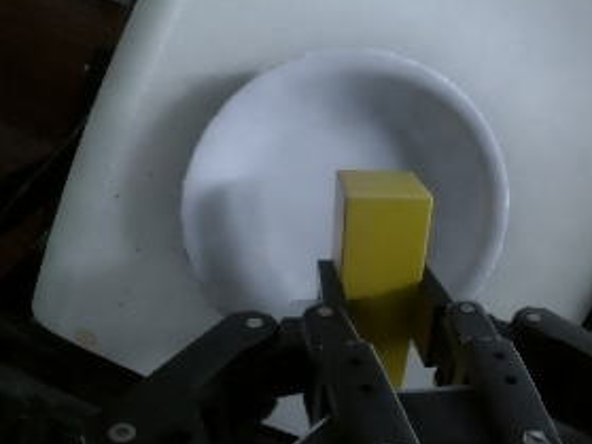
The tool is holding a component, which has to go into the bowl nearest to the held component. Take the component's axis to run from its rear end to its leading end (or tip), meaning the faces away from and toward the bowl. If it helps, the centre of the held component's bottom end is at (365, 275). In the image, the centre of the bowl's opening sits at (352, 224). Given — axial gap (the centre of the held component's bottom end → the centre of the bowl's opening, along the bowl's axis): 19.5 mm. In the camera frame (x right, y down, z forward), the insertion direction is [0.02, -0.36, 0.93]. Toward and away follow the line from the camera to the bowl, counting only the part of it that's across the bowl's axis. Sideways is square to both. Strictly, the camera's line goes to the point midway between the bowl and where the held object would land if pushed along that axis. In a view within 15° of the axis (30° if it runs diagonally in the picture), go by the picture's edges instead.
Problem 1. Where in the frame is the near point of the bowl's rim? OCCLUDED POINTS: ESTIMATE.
(290, 71)
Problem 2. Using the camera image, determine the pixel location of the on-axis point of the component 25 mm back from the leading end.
(377, 312)
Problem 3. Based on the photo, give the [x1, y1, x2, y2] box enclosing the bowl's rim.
[193, 60, 499, 355]
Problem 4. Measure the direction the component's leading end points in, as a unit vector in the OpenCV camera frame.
[0.01, -0.40, 0.92]
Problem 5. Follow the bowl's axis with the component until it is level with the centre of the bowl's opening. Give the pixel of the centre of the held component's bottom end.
(357, 254)
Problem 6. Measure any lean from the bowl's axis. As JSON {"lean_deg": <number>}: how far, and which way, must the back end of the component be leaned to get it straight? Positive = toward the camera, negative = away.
{"lean_deg": 2.6}
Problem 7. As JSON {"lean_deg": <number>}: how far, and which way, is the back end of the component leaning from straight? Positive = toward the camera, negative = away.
{"lean_deg": -2.6}
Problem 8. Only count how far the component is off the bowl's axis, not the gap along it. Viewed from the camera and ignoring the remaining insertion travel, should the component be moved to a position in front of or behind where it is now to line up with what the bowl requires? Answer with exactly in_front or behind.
in_front
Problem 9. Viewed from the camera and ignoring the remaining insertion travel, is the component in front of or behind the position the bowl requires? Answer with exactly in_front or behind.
behind
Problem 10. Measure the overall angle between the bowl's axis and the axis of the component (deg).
2.6°
